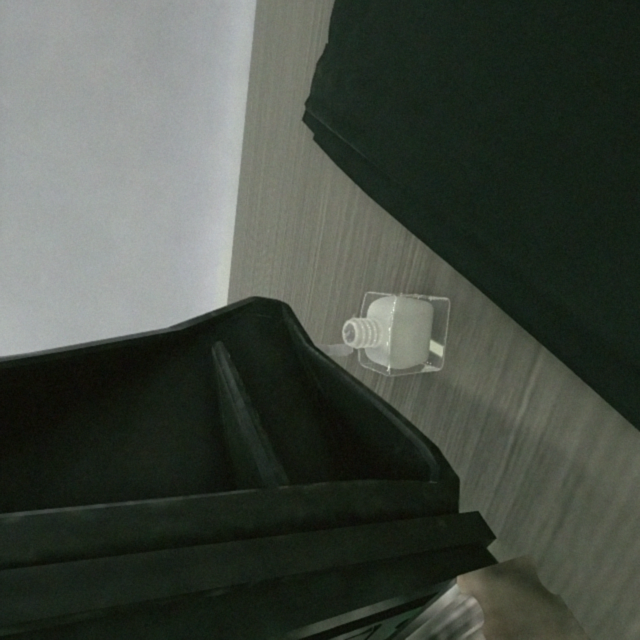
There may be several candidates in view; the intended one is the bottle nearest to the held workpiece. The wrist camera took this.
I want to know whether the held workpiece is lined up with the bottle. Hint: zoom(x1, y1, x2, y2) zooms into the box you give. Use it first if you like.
zoom(310, 280, 410, 380)
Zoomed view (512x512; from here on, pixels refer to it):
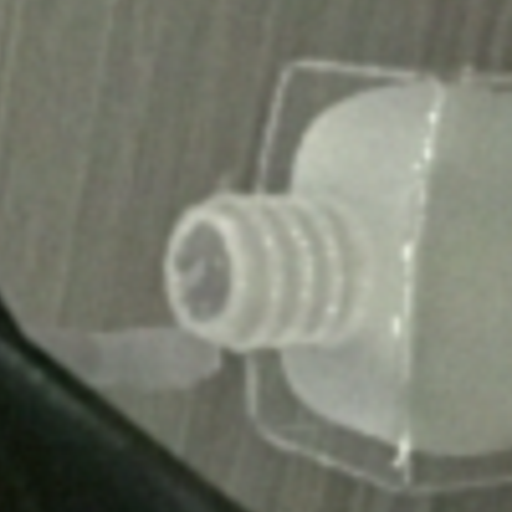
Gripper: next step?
Swing the held workpiece's back end 5° farther from the camera, pivoting on its leading end. Move the held workpiece 6 mm up in the image and 2 mm farther from the camera. Then guide it straight in.
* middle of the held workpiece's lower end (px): (211, 355)
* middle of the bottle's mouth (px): (201, 272)
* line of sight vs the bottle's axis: 55°
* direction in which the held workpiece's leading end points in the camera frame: [0.82, 0.03, 0.57]
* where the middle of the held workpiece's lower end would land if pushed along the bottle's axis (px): (220, 355)
